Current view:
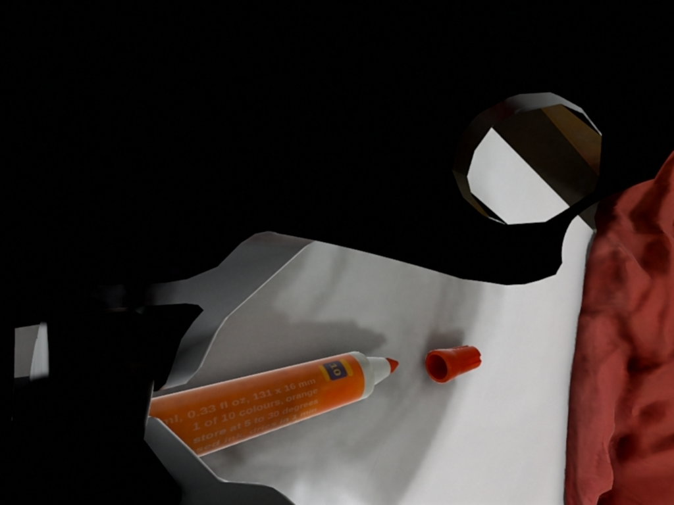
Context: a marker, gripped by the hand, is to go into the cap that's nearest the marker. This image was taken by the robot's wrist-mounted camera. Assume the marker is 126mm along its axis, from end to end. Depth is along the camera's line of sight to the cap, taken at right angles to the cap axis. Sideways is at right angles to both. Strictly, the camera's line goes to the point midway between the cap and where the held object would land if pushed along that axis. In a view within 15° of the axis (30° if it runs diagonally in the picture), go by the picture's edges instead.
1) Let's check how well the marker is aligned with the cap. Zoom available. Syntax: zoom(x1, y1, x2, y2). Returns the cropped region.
zoom(310, 280, 470, 440)
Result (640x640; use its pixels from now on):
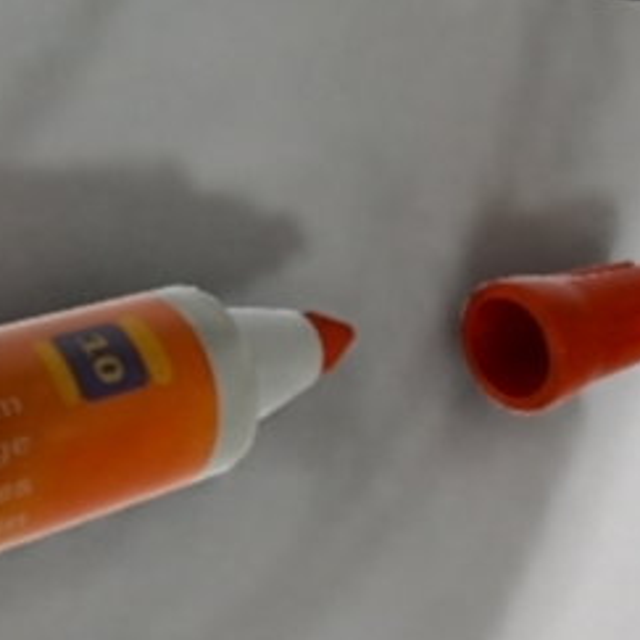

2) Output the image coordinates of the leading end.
(351, 331)

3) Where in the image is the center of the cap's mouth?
(508, 347)

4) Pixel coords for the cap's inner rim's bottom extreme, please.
(526, 397)

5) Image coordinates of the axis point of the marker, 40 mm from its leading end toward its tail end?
(37, 423)

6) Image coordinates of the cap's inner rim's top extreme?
(491, 298)

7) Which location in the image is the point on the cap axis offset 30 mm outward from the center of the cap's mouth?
(320, 404)

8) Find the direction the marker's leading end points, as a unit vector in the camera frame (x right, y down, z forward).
[0.77, 0.02, 0.64]

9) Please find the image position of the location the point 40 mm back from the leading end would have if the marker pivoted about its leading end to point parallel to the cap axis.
(16, 420)

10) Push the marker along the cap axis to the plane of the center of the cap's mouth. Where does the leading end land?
(525, 286)

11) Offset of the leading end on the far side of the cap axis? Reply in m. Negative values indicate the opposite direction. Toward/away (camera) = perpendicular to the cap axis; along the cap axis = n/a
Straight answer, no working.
-0.005

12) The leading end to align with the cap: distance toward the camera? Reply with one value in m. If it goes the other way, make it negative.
-0.005

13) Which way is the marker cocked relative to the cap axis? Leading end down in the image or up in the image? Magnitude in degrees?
Up, 1°

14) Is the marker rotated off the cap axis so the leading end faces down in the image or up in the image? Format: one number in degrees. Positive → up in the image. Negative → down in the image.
+1

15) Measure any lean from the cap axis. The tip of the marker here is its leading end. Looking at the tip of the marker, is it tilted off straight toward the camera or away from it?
Away

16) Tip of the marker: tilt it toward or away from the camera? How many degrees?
Toward, 4°
